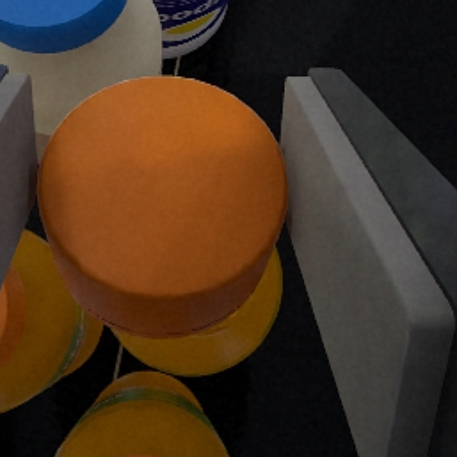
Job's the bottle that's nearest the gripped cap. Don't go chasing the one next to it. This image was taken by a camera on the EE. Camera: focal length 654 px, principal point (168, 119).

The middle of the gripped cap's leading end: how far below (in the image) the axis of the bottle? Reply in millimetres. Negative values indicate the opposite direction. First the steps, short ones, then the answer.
Lower end at (161, 228), bottle at (200, 265)
Gap along the axis ≈ 39.0 mm
Pushed straight on, it lands at (159, 254)
Its miss has a component of 10.5 px toward the top of the picture
Scale that way ≈ 4.96 px/mm
Offset = 10.5 / 4.96 = 2.1 mm
Final answer: -2.1
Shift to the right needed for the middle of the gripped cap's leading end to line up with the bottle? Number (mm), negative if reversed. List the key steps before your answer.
Lower end at (161, 228), bottle at (200, 265)
Gap along the axis ≈ 39.0 mm
Pushed straight on, it lands at (159, 254)
Its miss has a component of 41.3 px to the left
Scale that way ≈ 4.87 px/mm
Offset = 41.3 / 4.87 = 8.5 mm
Final answer: 8.5
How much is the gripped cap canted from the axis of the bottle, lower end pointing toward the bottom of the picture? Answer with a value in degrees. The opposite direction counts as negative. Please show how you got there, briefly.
Lower end at (161, 228)
10 mm back along its center line: (162, 199)
If it were straight, that would be at (162, 218)
The difference has a component of 19.1 px toward the top of the picture
At about 7.38 px/mm, that's 19.1 / 7.38 = 2.6 mm
Its back end leans asin(2.6 / 10) = 15° that way, so its lower end points toward the bottom of the picture
Final answer: 15
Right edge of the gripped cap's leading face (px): (270, 229)
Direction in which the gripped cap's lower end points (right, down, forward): [-0.03, 0.53, 0.84]
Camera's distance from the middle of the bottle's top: 13.7 cm
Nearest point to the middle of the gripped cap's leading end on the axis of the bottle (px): (218, 243)
